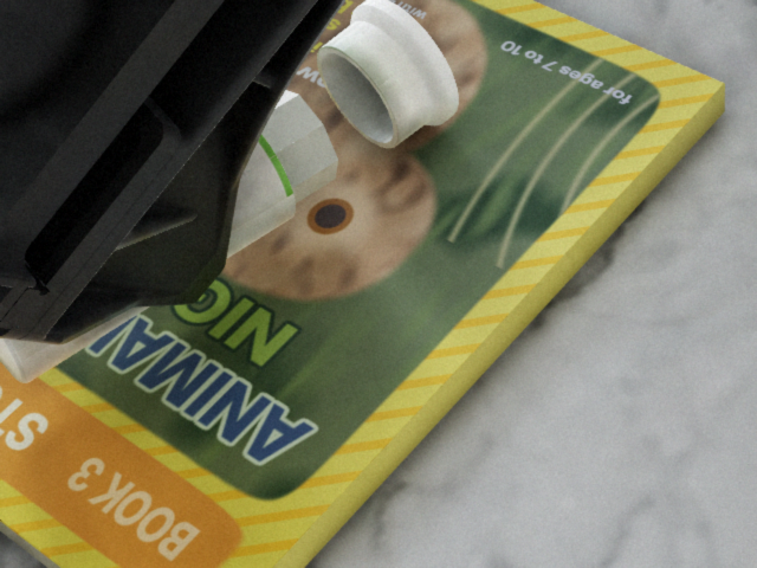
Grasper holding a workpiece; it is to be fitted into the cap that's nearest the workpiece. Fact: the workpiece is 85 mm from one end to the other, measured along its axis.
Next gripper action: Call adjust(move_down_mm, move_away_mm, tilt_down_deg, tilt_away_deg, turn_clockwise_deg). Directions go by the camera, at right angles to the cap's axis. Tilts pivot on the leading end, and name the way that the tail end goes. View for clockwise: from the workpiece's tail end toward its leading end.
adjust(0.2, 4.5, 5, 0, 0)

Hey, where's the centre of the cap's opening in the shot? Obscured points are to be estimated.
(356, 98)

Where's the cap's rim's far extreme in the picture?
(341, 109)

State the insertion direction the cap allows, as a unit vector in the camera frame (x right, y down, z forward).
[0.74, -0.60, 0.31]

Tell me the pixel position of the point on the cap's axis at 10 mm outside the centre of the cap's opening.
(324, 122)

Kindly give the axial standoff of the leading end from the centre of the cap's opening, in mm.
16.4 mm

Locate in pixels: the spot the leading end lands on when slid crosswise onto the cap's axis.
(303, 138)

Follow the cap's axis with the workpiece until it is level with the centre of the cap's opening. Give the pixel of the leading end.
(362, 93)

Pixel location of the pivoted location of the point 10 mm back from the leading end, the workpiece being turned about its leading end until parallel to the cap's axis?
(275, 158)
